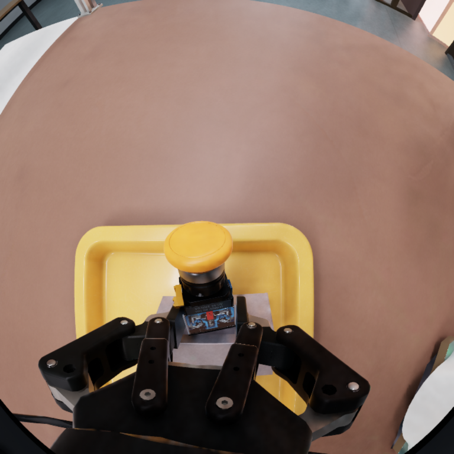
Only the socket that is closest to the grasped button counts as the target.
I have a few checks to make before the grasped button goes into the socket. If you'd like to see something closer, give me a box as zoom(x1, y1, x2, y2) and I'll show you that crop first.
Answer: zoom(100, 170, 290, 360)
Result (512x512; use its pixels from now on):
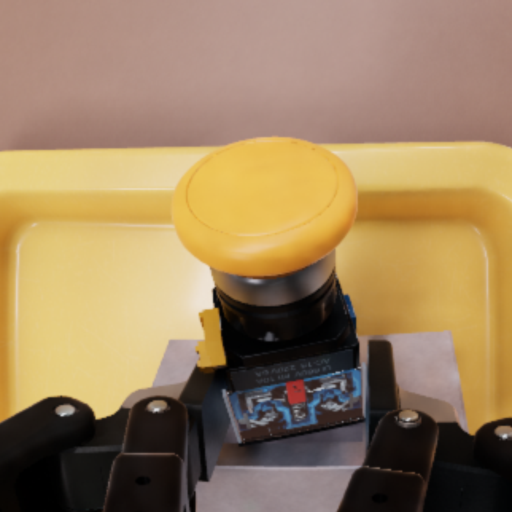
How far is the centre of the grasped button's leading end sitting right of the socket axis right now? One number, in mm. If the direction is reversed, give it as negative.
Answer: 0
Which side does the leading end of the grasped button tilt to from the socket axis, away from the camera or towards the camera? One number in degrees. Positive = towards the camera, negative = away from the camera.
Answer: -13
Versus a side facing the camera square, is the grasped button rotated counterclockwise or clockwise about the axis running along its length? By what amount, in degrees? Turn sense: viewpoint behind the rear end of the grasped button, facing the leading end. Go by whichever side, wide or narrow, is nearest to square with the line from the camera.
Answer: counterclockwise, 3 deg
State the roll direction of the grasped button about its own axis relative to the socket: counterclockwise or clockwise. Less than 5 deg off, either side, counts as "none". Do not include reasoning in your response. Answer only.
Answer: counterclockwise
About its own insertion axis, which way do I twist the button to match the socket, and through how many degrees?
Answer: Clockwise, through 14 degrees.
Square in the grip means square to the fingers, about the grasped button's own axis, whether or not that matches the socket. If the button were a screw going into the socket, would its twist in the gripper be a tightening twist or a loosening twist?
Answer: It would be a loosening twist of 15 degrees.
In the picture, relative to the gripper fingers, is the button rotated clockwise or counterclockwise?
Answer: It's rotated counterclockwise.
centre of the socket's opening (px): (296, 404)
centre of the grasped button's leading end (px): (294, 394)
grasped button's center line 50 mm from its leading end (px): (275, 276)
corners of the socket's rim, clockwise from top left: (239, 369), (363, 367), (362, 441), (222, 442)
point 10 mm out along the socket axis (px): (291, 379)
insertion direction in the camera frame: [0.08, 0.92, 0.39]
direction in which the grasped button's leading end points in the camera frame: [0.04, 0.82, 0.58]
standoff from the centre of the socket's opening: 4 mm
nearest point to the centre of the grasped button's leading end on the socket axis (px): (294, 395)
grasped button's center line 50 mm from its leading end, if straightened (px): (270, 247)
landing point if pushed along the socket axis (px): (296, 403)
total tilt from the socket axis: 13 deg
